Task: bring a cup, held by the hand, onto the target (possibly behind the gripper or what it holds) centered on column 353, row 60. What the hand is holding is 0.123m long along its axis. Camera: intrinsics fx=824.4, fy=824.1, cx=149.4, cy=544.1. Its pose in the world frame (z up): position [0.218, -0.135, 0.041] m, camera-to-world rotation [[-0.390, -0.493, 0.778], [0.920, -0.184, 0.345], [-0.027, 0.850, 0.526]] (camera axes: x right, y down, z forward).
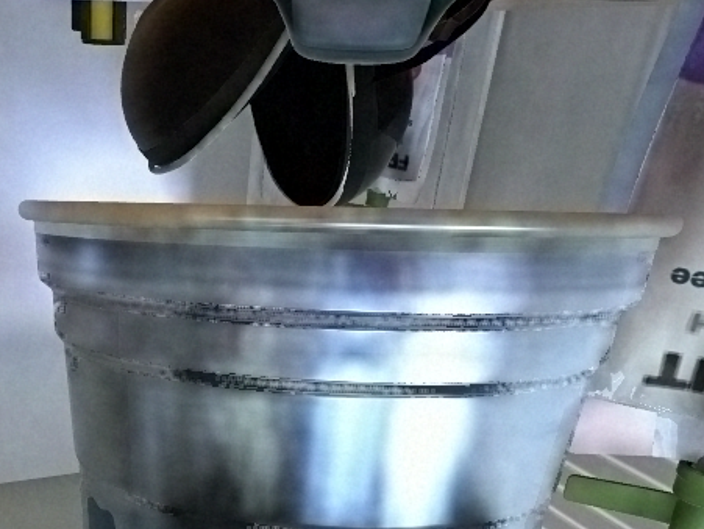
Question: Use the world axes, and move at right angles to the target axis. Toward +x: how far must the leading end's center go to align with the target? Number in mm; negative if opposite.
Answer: 3.4
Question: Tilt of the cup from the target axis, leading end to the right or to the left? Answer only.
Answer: Left
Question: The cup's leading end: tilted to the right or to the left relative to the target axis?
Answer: Left
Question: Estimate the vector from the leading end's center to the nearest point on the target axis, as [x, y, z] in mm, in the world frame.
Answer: [3.4, 3.3, 0.0]
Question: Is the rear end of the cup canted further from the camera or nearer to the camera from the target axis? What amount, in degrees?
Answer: Nearer, 9 deg
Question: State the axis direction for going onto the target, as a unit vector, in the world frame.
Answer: [0.00, 0.00, -1.00]
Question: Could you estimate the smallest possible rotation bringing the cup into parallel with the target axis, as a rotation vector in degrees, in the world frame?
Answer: [-3, 9, 0]
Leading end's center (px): (328, 205)
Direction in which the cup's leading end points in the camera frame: [0.02, -0.92, -0.38]
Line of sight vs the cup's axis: 90 deg
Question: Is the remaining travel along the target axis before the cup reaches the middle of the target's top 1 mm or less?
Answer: No
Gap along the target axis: 19.5 mm
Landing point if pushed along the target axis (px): (348, 61)
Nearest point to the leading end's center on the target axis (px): (334, 201)
